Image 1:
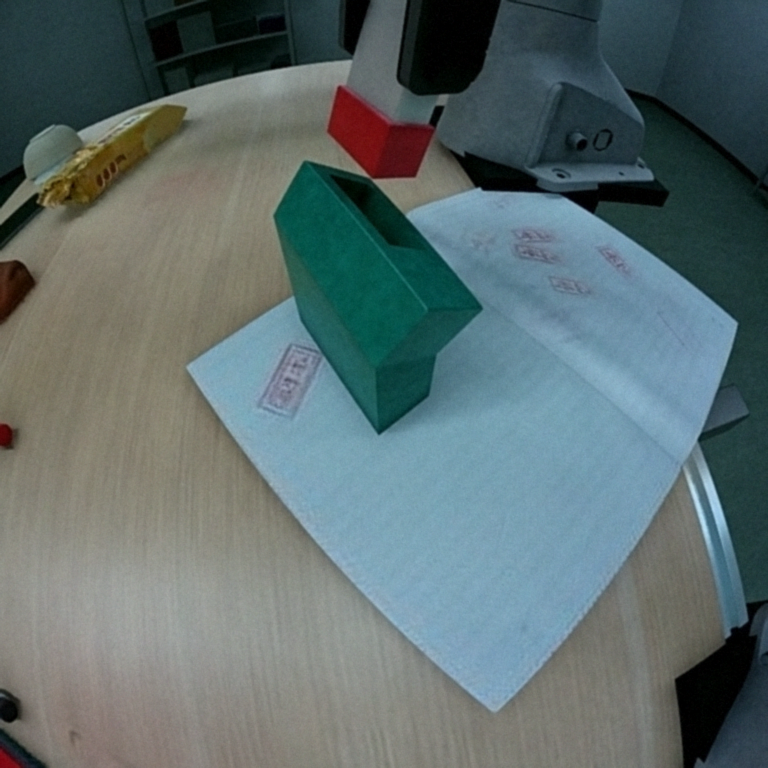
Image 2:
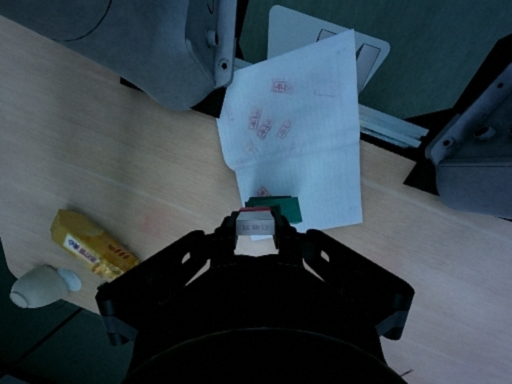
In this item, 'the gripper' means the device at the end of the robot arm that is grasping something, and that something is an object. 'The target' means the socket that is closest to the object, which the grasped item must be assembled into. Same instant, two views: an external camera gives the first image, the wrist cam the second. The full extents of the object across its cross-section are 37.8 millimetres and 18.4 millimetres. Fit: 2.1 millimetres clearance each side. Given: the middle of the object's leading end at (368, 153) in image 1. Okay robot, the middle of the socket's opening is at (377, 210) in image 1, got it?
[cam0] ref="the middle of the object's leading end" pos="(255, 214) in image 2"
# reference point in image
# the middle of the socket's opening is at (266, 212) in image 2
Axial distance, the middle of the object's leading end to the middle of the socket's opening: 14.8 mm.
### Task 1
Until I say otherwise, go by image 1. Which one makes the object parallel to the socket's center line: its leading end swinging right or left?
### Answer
left

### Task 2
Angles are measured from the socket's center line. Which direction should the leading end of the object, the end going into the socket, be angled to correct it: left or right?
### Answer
left

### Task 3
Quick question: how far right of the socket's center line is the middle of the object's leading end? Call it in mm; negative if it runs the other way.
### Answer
-15

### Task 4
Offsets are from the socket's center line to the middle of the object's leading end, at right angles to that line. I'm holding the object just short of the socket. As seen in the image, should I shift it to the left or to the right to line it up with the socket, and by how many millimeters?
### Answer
To the right, 15 mm

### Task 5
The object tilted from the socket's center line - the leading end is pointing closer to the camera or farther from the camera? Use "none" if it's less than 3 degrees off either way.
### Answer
farther

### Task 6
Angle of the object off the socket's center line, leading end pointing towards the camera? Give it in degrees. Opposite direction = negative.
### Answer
-14

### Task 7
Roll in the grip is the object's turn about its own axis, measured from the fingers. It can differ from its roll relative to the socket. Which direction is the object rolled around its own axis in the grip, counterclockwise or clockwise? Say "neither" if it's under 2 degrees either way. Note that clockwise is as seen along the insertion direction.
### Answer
neither

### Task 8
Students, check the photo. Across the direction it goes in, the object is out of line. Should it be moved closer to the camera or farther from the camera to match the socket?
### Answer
Closer

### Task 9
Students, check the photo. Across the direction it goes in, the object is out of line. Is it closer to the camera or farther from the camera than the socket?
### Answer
Farther

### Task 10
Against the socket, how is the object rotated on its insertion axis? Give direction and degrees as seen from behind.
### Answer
Clockwise 5°
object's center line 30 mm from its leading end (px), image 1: (392, 80)
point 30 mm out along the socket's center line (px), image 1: (426, 146)
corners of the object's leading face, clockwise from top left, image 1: (325, 132), (366, 131), (416, 178), (371, 180)
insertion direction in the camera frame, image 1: [-0.56, 0.57, 0.61]
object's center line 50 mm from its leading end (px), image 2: (255, 223)
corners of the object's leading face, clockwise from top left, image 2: (240, 207), (269, 207), (269, 220), (240, 221)
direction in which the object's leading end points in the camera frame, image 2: [-0.01, -0.03, 1.00]
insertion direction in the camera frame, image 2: [-0.02, 0.33, 0.94]
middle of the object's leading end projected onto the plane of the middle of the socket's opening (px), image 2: (255, 216)
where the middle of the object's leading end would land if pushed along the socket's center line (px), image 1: (347, 183)
